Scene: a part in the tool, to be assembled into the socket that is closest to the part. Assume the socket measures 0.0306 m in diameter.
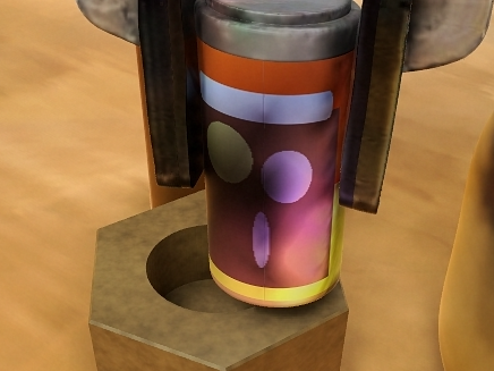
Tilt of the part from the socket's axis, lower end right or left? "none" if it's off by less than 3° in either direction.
none

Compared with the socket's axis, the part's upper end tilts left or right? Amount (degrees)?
0°

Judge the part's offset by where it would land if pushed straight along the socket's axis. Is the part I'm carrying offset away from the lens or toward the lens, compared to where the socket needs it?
It's offset toward the lens.

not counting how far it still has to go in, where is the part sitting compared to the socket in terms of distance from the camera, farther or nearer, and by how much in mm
nearer, 4.4 mm

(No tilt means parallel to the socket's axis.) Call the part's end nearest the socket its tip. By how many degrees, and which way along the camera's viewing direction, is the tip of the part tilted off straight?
5° toward the camera
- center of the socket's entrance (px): (216, 265)
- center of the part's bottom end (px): (274, 272)
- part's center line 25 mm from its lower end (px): (280, 165)
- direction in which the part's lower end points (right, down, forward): [-0.04, 0.78, 0.63]
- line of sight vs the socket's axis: 50°
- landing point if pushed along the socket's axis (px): (273, 280)
